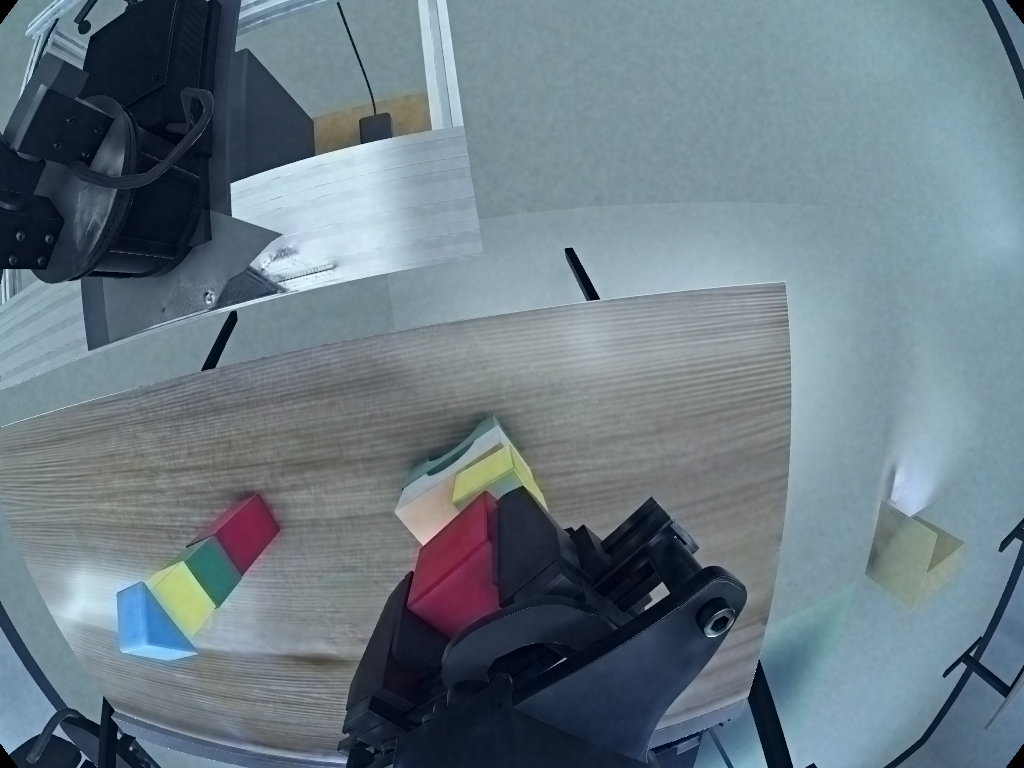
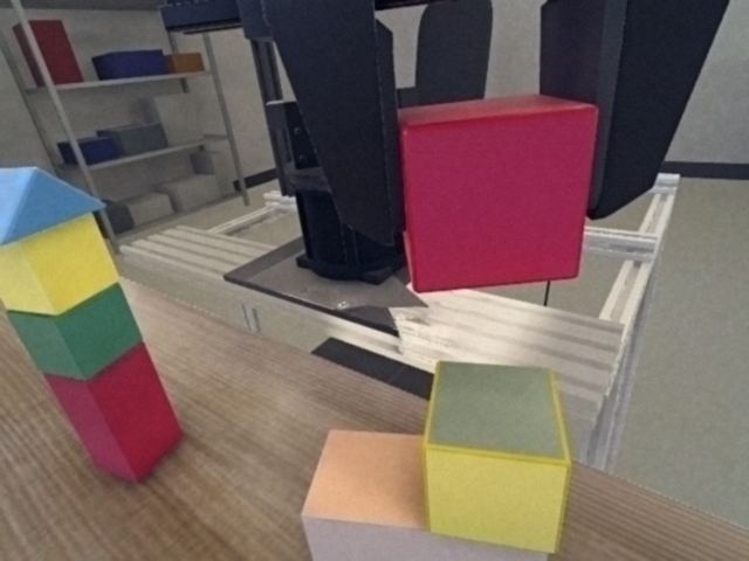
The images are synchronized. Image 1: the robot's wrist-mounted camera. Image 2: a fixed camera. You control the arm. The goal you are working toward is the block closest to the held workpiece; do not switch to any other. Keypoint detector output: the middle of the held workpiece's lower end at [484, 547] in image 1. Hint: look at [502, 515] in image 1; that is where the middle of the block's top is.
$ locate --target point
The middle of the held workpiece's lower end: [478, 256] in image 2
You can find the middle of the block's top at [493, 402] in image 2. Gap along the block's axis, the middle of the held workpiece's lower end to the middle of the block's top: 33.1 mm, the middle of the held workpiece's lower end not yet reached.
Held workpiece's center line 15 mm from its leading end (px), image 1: [485, 574]
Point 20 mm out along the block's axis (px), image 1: [505, 540]
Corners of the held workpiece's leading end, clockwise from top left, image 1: [418, 549], [485, 487], [550, 543], [483, 598]
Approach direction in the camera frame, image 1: [-0.07, -0.16, 0.98]
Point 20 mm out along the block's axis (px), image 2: [495, 330]
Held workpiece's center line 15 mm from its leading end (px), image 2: [479, 187]
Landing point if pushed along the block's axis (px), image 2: [477, 377]
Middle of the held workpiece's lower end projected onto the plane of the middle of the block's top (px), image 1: [483, 503]
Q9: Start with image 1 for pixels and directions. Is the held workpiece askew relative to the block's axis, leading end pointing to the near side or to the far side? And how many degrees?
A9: 0°
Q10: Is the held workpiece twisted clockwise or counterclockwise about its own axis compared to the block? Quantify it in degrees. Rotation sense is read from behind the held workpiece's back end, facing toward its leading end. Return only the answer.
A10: Counterclockwise, 14°
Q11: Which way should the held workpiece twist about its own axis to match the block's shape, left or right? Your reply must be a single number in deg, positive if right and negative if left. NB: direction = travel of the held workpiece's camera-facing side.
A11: 14
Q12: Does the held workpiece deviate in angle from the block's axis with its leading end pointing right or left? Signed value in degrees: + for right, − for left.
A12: 0
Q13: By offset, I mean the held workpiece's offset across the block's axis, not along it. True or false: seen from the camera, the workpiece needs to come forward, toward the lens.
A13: False
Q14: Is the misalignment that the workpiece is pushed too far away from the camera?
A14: No
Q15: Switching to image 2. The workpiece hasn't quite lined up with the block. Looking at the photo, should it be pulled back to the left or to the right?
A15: It should be pulled back to the right.
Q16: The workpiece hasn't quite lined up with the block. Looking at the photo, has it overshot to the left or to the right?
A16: It has overshot to the left.
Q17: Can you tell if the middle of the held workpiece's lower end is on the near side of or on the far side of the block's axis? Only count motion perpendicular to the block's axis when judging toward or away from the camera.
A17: Far side
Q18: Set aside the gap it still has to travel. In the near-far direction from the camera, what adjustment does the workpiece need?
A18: Move it nearer the camera.
